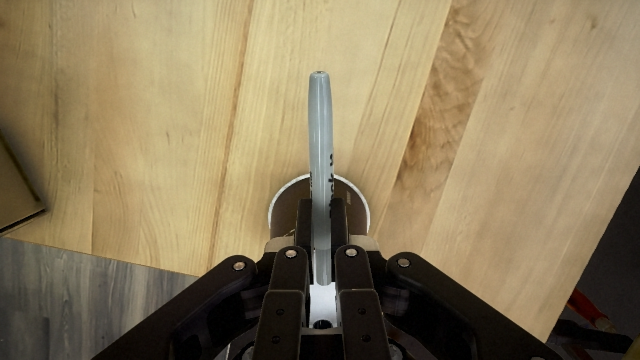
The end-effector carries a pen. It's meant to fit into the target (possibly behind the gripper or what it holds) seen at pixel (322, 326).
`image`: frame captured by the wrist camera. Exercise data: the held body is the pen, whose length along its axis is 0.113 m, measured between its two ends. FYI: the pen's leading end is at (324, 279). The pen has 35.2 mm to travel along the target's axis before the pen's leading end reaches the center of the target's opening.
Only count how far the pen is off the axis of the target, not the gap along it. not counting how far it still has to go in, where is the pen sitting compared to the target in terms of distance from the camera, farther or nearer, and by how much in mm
nearer, 4 mm
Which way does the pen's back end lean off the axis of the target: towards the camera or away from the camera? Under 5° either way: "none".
towards
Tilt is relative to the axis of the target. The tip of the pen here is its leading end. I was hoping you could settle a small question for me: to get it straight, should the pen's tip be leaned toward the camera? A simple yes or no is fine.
Yes
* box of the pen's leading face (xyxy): [316, 273, 332, 285]
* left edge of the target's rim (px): (314, 326)
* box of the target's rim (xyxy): [314, 320, 331, 332]
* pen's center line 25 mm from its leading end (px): (323, 244)
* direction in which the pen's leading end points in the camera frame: [0.02, 0.87, 0.49]
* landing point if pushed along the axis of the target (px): (325, 331)
